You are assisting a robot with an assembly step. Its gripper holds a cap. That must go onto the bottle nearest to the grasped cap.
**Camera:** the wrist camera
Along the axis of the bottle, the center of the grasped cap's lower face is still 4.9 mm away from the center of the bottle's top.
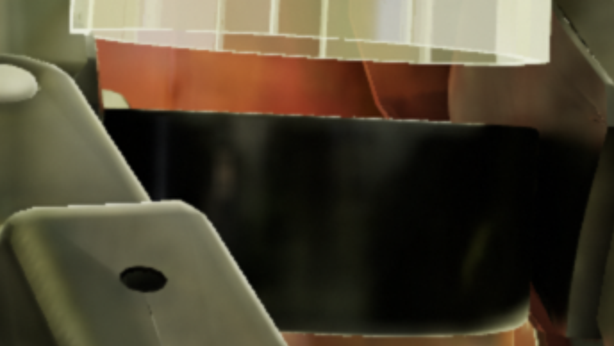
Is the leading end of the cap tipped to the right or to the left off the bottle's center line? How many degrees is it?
Left, 1°
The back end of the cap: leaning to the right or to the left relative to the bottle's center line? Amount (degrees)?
Right, 1°
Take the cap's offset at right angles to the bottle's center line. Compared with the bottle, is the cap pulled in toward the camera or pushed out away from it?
Pushed out
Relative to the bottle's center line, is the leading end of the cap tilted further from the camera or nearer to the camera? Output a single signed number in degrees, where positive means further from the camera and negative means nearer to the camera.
0
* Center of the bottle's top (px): (299, 47)
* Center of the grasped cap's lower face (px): (289, 116)
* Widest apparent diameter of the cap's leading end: 487 px
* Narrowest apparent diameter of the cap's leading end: 5 px
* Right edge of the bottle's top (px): (543, 63)
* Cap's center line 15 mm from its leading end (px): (284, 296)
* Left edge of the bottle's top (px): (65, 32)
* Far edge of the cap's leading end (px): (289, 118)
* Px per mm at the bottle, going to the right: 13.8
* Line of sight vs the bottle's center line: 87°
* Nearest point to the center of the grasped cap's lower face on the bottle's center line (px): (295, 114)
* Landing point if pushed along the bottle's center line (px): (292, 58)
